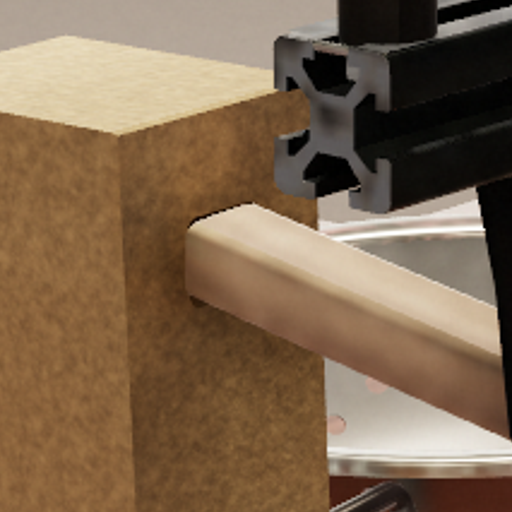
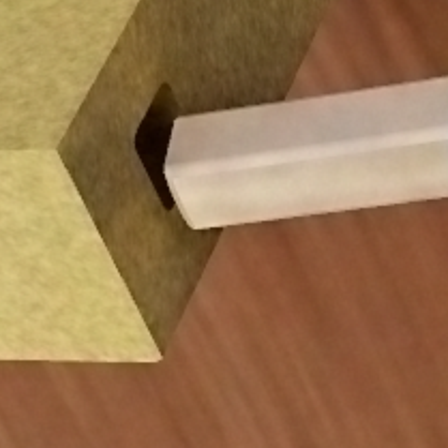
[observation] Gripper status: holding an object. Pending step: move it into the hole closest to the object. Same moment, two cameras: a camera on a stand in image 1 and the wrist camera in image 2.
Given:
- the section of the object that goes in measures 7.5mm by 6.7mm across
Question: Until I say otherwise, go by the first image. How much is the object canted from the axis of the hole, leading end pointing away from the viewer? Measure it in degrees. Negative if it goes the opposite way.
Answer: -3

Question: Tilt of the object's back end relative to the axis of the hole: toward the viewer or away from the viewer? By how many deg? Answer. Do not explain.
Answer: 3° away

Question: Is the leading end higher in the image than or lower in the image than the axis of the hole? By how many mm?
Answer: 0.5 mm higher

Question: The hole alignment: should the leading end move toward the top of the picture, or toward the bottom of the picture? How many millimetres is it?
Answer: 0.5 mm down

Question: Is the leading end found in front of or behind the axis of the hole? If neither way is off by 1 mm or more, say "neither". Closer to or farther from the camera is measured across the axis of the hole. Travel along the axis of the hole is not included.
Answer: in front

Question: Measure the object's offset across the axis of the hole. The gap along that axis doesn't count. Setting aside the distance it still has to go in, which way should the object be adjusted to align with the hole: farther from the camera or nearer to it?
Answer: Farther

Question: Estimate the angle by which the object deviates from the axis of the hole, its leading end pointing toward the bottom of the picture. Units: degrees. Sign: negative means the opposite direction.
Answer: -9

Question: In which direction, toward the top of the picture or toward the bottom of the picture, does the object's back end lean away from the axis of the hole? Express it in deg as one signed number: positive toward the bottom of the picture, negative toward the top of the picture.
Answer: 9

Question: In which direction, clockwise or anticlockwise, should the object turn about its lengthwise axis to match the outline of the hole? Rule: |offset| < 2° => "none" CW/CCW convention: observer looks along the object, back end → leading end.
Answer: clockwise
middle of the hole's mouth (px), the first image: [224, 254]
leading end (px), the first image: [214, 246]
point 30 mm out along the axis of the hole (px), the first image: [503, 313]
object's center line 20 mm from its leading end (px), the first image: [394, 323]
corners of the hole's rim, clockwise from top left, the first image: [186, 220], [258, 198], [262, 288], [190, 310]
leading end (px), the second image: [178, 173]
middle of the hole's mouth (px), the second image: [166, 146]
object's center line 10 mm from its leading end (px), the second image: [294, 159]
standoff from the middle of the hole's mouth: 0.8 mm
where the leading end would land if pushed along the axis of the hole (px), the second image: [169, 174]
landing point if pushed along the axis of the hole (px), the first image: [207, 244]
